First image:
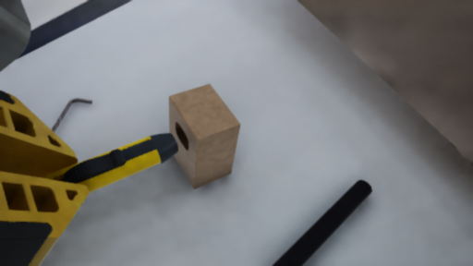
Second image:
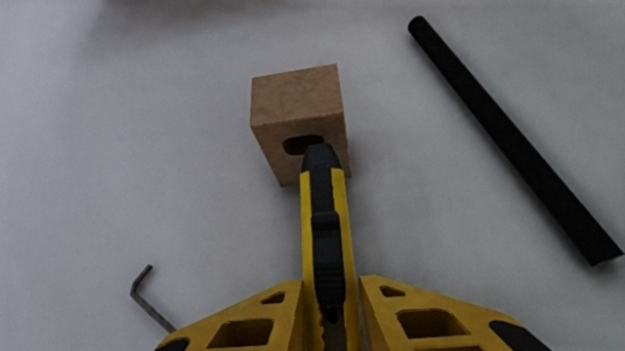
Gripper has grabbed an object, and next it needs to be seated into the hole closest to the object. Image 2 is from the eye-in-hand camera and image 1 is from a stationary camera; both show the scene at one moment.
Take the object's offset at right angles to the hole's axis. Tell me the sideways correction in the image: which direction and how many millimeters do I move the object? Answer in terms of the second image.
Left, 6 mm
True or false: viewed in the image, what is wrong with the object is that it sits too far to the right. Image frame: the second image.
True
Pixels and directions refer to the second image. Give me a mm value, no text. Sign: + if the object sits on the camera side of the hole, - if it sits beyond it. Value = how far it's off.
6
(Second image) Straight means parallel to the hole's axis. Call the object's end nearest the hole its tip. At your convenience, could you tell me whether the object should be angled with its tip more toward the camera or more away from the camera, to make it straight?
Away
